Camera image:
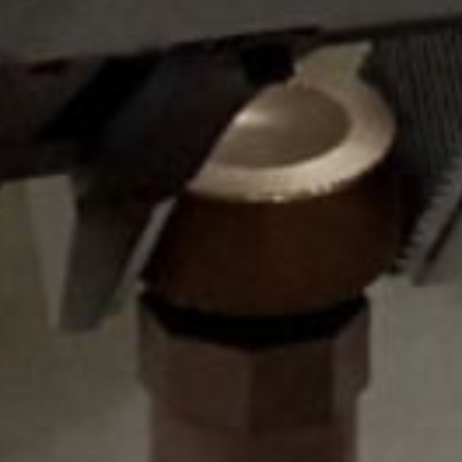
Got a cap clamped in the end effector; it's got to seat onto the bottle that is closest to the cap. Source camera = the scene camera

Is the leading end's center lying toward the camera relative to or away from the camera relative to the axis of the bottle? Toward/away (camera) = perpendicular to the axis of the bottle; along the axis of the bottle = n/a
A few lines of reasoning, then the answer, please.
Leading end at (259, 246), bottle at (253, 297)
Gap along the axis ≈ 3.4 mm
Pushed straight on, it lands at (259, 275)
Its miss has a component of 22.9 px away from the camera
Scale that way ≈ 4.44 px/mm
Offset = 22.9 / 4.44 = 5.2 mm
So: Away
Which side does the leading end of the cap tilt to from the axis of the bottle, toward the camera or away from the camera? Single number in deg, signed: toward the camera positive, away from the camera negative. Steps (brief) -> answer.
If it were straight, the cap would be seen about 63° from end-on
It's seen about 60° from end-on
Its top leans 63 - 60 = 3° toward the camera, so its leading end points away from the camera
So: -3
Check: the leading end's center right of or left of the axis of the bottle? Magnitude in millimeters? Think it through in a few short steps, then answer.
Leading end at (259, 246), bottle at (253, 297)
Gap along the axis ≈ 3.4 mm
Pushed straight on, it lands at (259, 275)
Its miss has a component of 5.4 px right
Scale that way ≈ 9.67 px/mm
Offset = 5.4 / 9.67 = 0.6 mm
So: Right, 0.6 mm
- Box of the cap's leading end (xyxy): [119, 176, 399, 318]
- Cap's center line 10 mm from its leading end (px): (258, 162)
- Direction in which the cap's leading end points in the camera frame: [0.01, 0.86, 0.50]
